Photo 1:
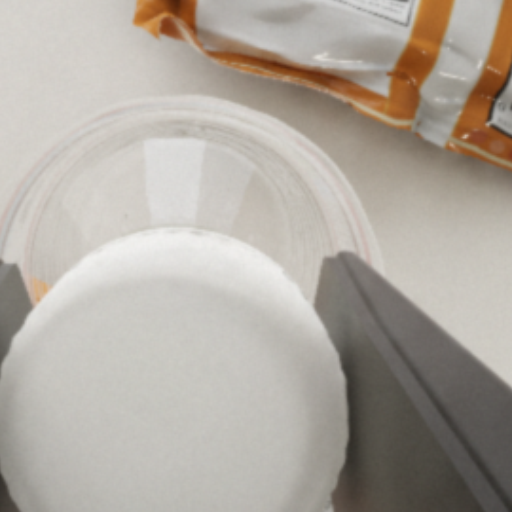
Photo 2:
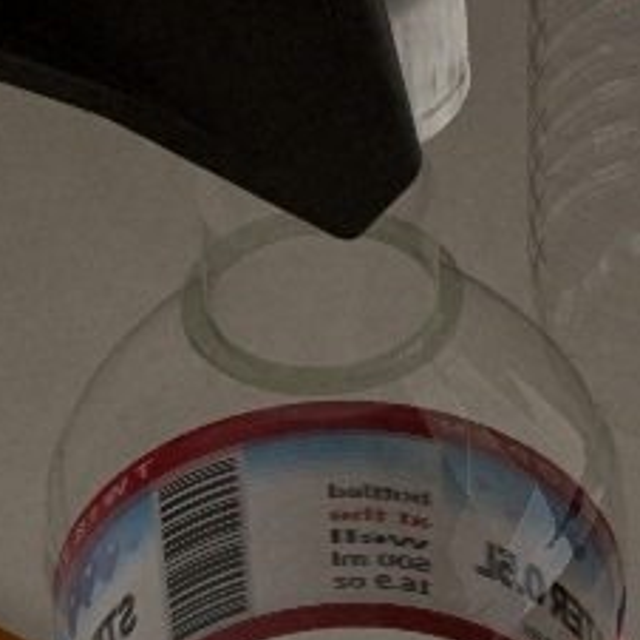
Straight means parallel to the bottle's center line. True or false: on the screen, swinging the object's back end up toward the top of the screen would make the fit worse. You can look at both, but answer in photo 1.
False
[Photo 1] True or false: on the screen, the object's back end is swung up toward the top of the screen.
False
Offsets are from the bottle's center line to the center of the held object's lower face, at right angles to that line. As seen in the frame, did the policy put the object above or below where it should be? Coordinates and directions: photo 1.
Above
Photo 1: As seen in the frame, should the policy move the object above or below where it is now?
Below
